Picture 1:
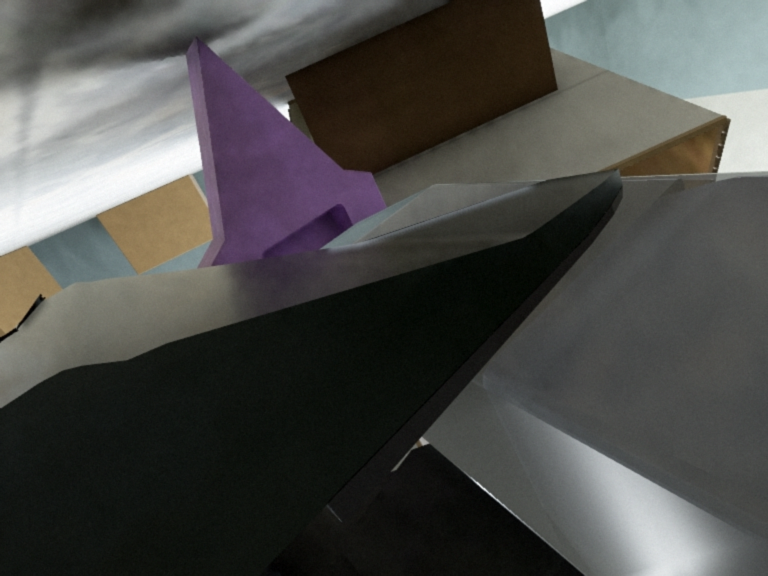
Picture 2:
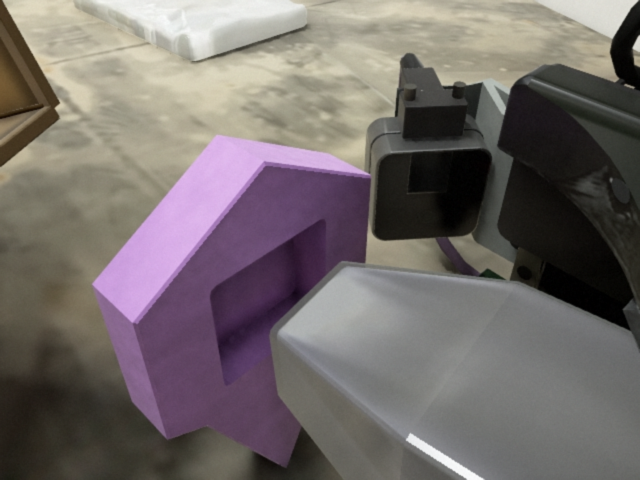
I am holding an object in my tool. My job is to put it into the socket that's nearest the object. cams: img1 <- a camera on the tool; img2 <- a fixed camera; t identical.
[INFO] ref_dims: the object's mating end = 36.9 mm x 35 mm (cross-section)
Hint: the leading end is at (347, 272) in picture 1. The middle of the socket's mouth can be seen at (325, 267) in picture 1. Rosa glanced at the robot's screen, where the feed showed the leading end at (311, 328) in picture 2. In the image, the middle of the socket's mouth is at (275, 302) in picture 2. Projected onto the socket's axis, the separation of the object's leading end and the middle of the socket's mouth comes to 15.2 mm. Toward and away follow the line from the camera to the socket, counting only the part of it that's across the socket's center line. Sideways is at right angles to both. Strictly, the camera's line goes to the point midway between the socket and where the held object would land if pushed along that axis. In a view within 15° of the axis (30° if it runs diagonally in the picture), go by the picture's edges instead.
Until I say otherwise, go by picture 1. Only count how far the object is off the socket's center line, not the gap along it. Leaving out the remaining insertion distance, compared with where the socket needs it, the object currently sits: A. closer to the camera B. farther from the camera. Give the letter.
B
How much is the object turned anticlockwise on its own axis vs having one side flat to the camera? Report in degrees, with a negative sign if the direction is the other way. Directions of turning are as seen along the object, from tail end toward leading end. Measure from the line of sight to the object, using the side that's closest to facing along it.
-36
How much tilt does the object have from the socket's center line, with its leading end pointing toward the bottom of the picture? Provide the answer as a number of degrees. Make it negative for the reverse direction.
-5
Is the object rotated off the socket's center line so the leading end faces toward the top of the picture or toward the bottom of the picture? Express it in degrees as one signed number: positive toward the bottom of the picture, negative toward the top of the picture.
-5
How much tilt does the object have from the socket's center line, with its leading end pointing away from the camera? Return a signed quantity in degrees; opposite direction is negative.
4
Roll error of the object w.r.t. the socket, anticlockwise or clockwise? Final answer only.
Anticlockwise
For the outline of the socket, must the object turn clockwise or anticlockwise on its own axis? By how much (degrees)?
3 degrees clockwise
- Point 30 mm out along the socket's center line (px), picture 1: (364, 274)
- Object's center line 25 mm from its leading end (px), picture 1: (379, 284)
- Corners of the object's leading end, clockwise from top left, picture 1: (295, 265), (360, 219), (392, 279), (335, 325)
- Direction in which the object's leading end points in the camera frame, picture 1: [-0.51, -0.19, 0.84]
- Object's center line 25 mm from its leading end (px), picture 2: (390, 375)
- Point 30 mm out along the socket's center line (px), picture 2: (354, 362)
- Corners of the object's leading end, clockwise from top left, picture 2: (267, 330), (344, 256), (345, 327), (277, 400)
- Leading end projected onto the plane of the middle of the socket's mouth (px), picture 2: (272, 300)
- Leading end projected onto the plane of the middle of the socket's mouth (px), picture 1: (329, 269)
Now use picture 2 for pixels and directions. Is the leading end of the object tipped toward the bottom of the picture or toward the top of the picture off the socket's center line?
Down
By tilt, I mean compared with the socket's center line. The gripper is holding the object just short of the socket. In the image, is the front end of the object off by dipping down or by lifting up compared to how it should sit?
down
